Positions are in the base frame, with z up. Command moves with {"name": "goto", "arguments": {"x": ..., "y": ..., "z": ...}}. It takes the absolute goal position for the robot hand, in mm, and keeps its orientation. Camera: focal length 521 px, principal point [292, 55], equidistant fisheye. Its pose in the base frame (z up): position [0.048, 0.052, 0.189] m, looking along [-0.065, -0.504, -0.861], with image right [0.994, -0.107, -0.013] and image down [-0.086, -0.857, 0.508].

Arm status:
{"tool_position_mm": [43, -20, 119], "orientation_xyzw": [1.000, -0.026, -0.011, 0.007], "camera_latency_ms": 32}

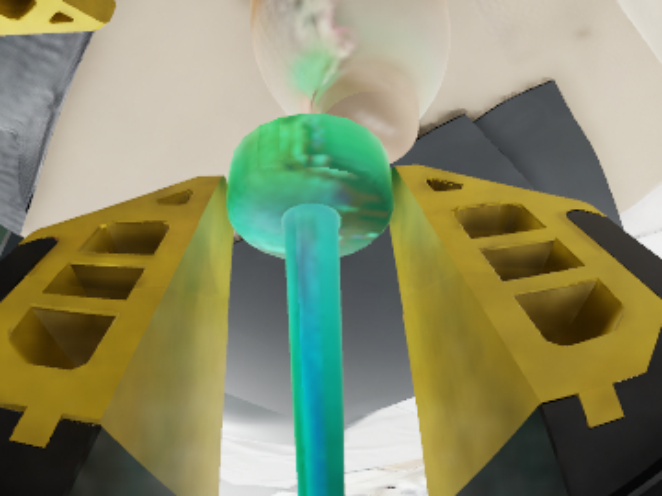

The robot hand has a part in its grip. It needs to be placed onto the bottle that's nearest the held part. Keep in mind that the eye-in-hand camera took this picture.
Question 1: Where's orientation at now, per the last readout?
[1.000, -0.026, -0.011, 0.007]
